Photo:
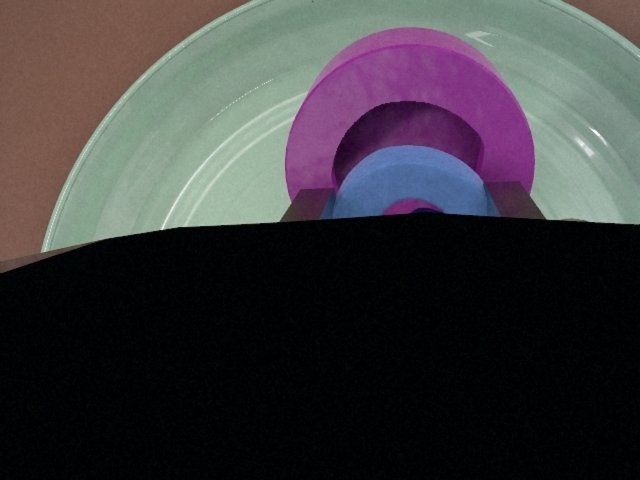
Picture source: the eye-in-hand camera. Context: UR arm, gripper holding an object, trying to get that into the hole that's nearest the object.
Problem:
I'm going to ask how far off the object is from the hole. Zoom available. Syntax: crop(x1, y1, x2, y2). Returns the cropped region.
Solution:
crop(250, 0, 570, 320)
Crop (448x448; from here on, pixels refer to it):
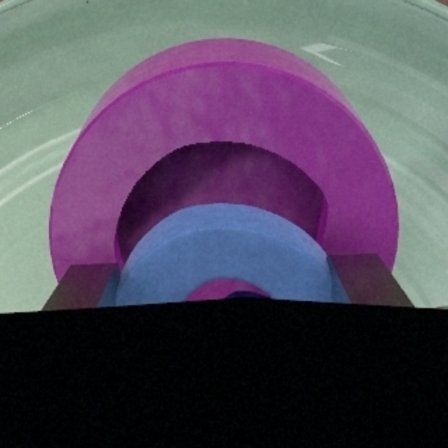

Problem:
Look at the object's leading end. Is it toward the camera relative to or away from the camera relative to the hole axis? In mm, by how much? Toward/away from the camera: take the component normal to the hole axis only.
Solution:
away, 6 mm

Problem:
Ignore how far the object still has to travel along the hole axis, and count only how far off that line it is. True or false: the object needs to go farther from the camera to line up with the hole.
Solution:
False

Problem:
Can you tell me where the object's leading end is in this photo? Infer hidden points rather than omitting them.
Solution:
(222, 300)

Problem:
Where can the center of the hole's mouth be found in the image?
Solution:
(220, 240)

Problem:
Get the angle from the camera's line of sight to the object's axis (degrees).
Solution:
21.0°

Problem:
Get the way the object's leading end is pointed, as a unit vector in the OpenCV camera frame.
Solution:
[0.10, -0.39, 0.92]

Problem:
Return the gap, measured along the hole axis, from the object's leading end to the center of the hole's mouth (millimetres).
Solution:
10 mm

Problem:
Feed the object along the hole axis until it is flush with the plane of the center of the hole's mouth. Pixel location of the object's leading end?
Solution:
(222, 276)
